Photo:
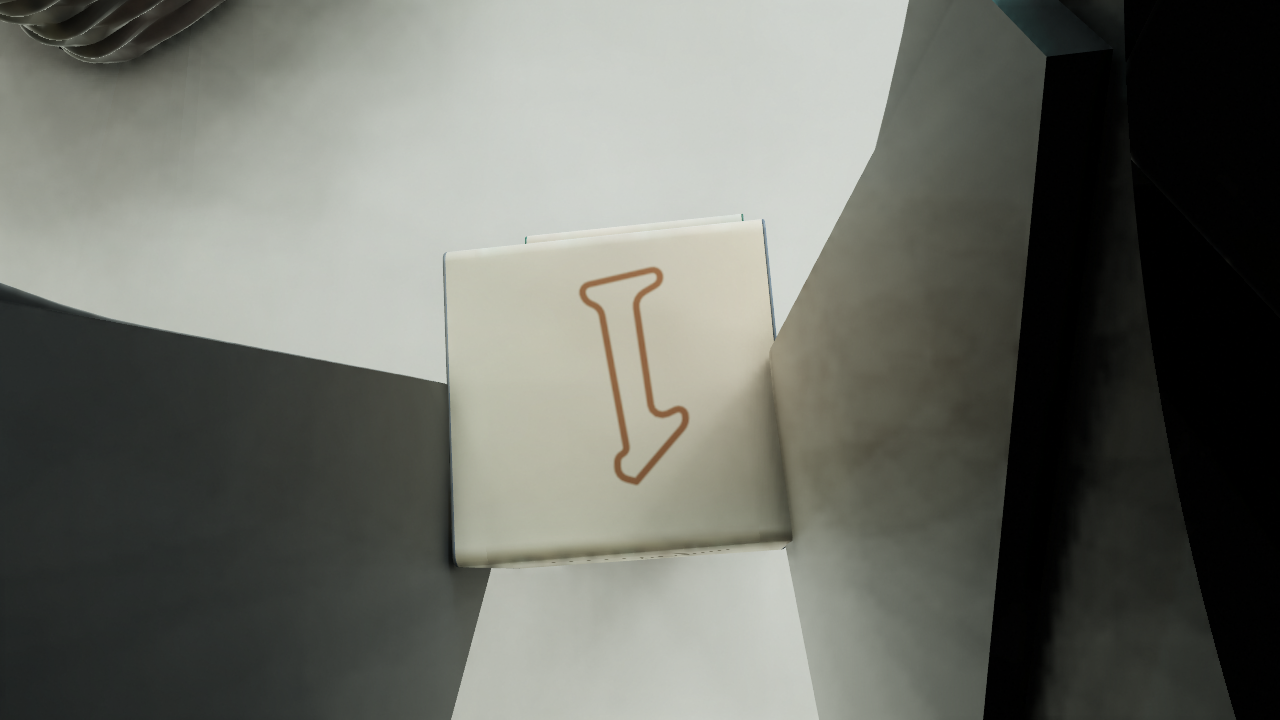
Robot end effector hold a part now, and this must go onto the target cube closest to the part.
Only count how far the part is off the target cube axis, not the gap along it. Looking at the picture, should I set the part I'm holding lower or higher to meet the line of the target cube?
higher

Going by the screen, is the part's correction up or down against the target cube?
The correction is up on the screen.

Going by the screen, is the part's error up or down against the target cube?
The error is down on the screen.

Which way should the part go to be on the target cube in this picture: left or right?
left

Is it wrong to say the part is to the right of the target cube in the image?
No

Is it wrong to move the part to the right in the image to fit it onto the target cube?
Yes
